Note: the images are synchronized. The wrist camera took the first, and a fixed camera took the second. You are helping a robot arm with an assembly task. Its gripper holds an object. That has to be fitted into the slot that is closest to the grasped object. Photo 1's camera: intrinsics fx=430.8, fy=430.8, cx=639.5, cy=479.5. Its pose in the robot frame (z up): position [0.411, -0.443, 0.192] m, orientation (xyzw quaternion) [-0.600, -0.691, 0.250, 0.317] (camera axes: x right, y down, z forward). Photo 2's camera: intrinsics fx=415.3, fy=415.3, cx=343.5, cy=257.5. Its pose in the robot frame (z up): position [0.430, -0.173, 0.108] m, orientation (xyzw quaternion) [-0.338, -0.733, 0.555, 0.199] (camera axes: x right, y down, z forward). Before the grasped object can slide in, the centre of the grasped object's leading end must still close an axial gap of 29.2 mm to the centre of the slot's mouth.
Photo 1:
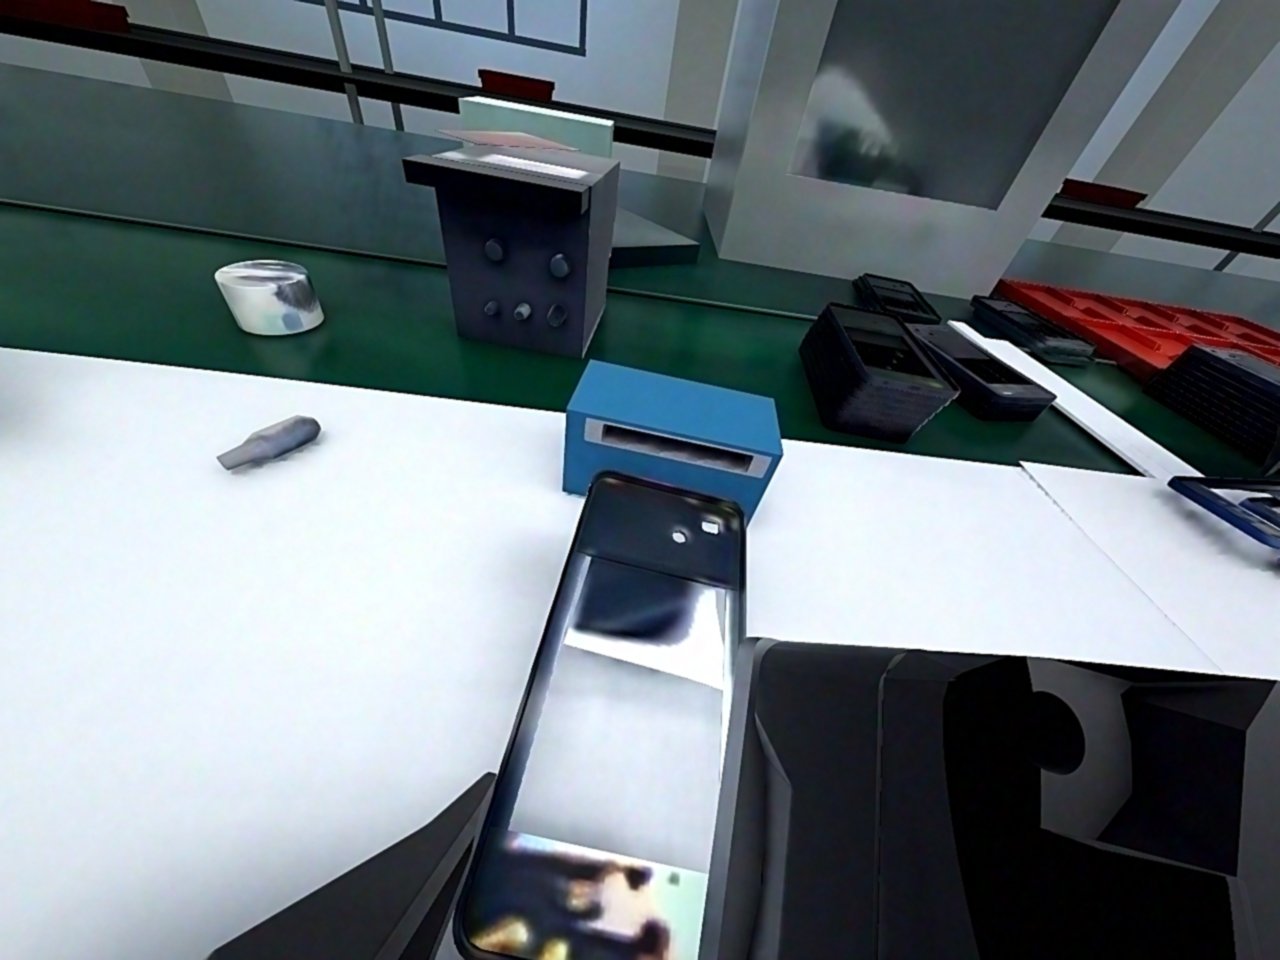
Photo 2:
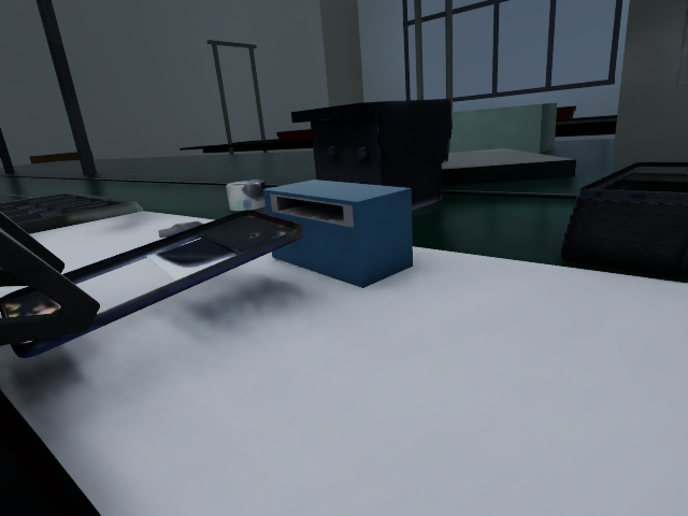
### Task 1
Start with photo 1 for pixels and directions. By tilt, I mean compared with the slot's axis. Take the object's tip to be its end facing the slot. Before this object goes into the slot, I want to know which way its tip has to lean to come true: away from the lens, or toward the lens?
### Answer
Away from the lens

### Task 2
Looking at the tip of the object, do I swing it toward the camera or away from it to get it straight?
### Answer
Away

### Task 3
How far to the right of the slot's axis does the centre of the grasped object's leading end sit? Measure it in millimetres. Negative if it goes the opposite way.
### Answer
-1

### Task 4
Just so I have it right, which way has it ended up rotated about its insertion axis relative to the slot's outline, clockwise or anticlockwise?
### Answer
Clockwise

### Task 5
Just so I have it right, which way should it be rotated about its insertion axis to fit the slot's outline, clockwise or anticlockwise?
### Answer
Anticlockwise

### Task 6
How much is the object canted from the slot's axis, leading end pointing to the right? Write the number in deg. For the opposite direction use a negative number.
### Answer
+1

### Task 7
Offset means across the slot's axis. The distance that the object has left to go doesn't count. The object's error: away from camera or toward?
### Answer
Away from the camera.

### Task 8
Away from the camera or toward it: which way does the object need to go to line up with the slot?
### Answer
toward

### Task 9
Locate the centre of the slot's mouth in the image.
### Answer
(676, 448)

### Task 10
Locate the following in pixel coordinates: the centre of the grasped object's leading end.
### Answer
(670, 488)

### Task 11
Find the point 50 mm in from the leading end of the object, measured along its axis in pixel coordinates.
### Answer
(656, 576)

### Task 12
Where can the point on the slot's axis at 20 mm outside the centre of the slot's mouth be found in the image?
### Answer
(673, 472)

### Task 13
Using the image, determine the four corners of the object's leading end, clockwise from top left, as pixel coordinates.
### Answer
(604, 467), (738, 501), (733, 509), (602, 476)

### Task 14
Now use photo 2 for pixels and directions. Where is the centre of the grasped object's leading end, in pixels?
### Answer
(276, 220)

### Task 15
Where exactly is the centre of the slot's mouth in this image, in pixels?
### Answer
(307, 208)

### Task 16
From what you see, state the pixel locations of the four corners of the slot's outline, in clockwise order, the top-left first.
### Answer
(276, 196), (342, 206), (344, 223), (278, 211)

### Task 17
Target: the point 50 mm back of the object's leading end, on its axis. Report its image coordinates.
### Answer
(214, 244)

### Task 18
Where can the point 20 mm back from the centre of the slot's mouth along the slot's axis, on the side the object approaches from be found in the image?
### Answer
(286, 214)

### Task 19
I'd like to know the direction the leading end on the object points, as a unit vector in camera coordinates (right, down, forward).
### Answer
[0.73, -0.37, 0.58]

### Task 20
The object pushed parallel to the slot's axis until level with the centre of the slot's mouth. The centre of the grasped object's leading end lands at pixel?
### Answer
(307, 212)

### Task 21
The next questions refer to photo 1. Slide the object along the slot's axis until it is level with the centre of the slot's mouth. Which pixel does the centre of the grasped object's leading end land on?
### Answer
(674, 452)

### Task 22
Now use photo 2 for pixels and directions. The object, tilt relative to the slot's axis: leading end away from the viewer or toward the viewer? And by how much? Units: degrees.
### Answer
Toward, 2 deg

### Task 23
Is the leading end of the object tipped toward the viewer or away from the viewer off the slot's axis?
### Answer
Toward
